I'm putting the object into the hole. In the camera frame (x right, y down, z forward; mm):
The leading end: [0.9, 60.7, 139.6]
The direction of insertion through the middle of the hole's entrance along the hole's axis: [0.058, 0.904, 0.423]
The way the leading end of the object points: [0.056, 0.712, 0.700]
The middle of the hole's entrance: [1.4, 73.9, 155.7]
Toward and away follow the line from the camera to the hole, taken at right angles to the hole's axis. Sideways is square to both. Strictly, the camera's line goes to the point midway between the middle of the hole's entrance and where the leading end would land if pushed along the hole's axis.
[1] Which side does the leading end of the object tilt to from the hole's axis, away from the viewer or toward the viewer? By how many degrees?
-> away, 19°
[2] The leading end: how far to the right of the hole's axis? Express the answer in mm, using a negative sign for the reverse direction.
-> 0
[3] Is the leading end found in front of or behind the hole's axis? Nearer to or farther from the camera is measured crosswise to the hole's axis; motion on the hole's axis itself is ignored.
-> in front
